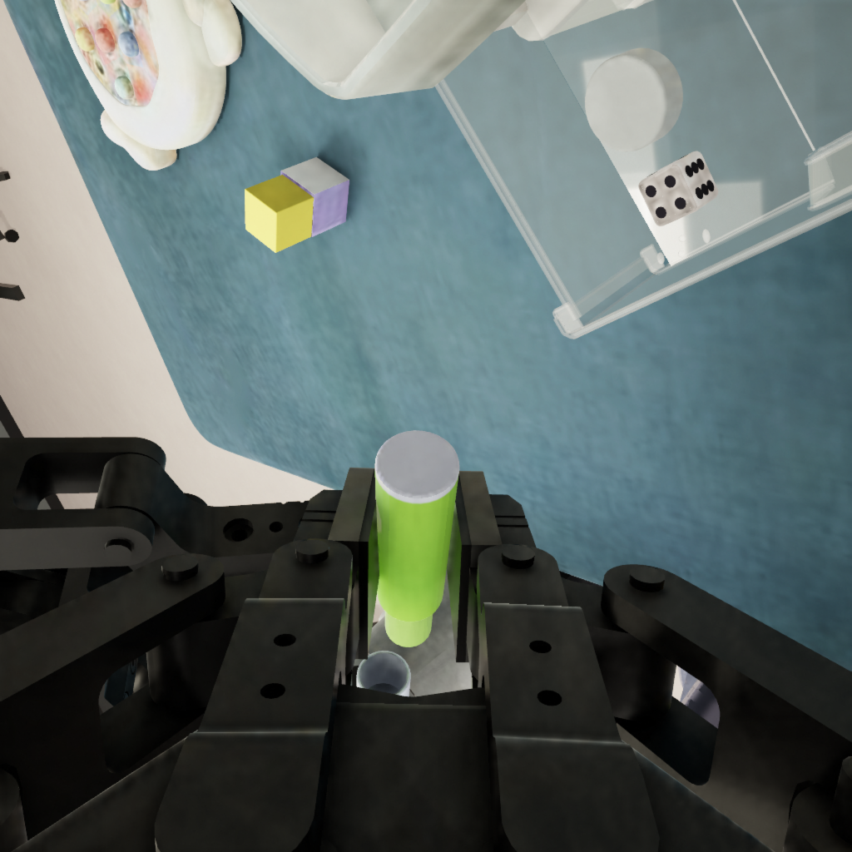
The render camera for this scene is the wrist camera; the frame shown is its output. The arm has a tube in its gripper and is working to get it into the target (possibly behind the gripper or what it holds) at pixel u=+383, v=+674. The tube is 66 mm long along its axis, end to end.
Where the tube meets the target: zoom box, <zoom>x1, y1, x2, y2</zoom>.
<zoom>220, 480, 560, 820</zoom>
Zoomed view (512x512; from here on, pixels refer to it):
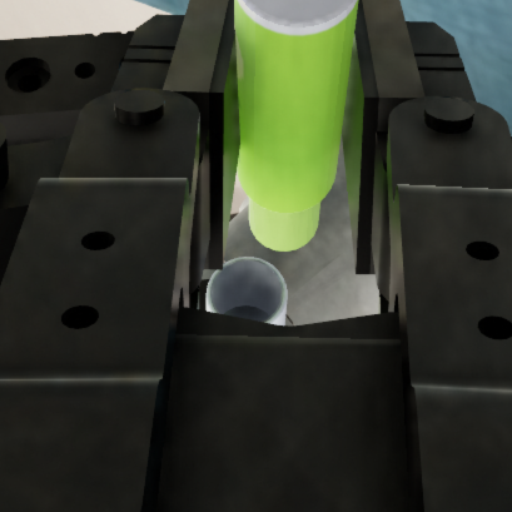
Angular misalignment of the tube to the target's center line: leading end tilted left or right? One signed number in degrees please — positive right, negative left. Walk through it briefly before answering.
Leading end at (283, 218)
50 mm back along its center line: (293, 48)
If it were straight, that would be at (299, 11)
The difference has a component of 4.6 px left
At about 7.84 px/mm, that's 4.6 / 7.84 = 0.6 mm
Its tail end leans asin(0.6 / 50) = 1° that way, so its leading end points right
Answer: 1
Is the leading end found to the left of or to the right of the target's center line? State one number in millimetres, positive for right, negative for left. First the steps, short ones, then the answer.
Leading end at (283, 218), target at (247, 292)
Gap along the axis ≈ 31.6 mm
Pushed straight in, it lands at (276, 312)
Its miss has a component of 30.8 px right
Scale that way ≈ 5.57 px/mm
Offset = 30.8 / 5.57 = 5.5 mm
Answer: 5.5
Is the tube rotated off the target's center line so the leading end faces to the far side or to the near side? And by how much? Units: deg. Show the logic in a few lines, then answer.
Leading end at (283, 218)
50 mm back along its center line: (293, 48)
If it were straight, that would be at (299, 11)
The difference has a component of 35.2 px to the near side
At about 6.01 px/mm, that's 35.2 / 6.01 = 5.9 mm
Its tail end leans asin(5.9 / 50) = 7° that way, so its leading end points to the far side
Answer: 7° to the far side
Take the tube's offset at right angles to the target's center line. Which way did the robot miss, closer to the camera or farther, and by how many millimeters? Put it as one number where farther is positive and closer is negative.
-3.6 mm
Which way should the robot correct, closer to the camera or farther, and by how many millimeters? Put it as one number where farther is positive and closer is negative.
+3.6 mm
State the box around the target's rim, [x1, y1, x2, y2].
[212, 260, 281, 325]
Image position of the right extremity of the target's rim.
(281, 293)
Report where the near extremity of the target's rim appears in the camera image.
(244, 325)
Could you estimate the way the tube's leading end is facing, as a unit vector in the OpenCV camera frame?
[-0.04, 0.63, 0.78]
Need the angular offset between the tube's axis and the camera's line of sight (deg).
24
